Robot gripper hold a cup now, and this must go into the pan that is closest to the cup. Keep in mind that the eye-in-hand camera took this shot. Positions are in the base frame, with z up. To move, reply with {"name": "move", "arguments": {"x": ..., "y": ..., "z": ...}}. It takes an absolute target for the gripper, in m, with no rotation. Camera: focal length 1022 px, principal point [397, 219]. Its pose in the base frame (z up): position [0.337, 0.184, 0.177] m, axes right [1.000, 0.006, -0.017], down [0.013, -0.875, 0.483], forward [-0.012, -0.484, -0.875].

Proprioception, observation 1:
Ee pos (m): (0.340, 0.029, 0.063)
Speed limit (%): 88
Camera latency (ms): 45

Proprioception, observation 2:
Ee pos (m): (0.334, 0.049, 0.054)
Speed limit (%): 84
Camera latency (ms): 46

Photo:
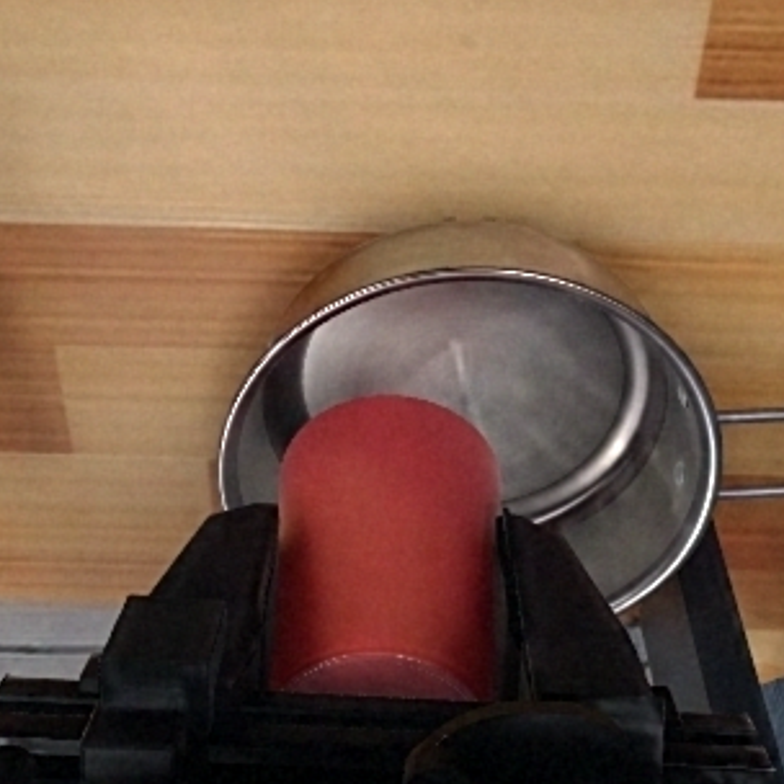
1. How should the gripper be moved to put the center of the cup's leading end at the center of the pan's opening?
{"name": "move", "arguments": {"x": 0.349, "y": 0.049, "z": 0.052}}

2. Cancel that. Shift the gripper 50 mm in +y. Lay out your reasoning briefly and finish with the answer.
Now at (0.334, 0.049, 0.054)
Move by (0.000, 0.050, 0.000)
x: 0.334 + 0.000 = 0.334
y: 0.049 + 0.050 = 0.099
z: 0.054 + 0.000 = 0.054
So: {"name": "move", "arguments": {"x": 0.334, "y": 0.099, "z": 0.054}}
